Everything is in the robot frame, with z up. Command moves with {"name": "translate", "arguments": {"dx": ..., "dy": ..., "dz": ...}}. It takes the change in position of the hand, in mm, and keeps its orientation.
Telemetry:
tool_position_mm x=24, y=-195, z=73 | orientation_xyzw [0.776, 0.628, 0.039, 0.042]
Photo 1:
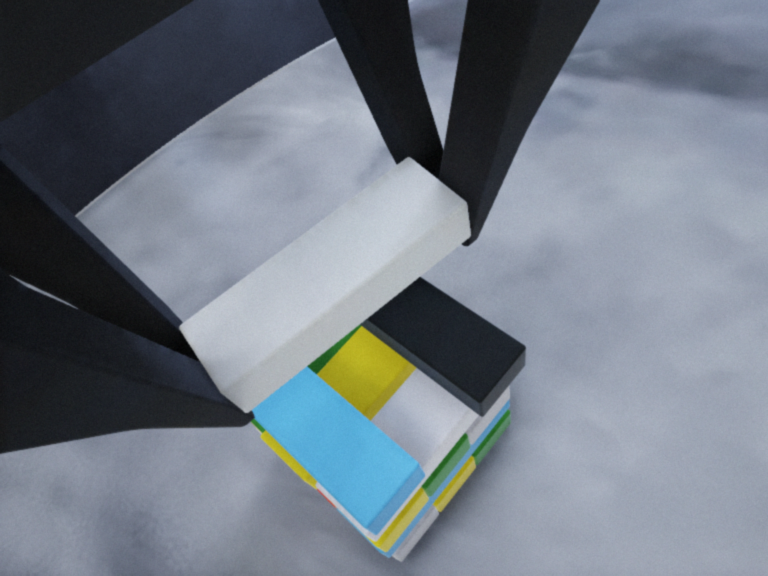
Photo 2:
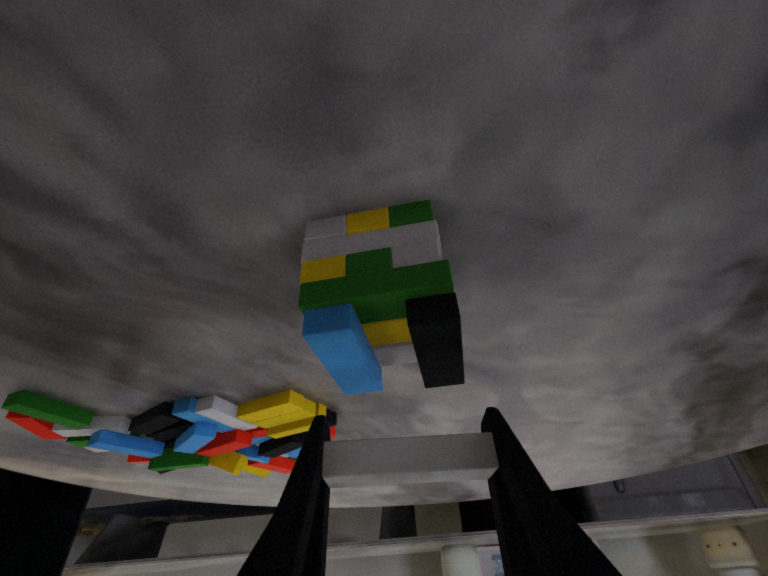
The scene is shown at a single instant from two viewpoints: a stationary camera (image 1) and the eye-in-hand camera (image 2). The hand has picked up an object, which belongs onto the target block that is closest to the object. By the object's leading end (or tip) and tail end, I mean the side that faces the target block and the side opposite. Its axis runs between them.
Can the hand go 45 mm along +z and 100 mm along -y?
{"name": "translate", "arguments": {"dx": 0, "dy": -100, "dz": 45}}

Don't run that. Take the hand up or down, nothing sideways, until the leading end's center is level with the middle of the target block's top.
{"name": "translate", "arguments": {"dx": 0, "dy": 0, "dz": -38}}
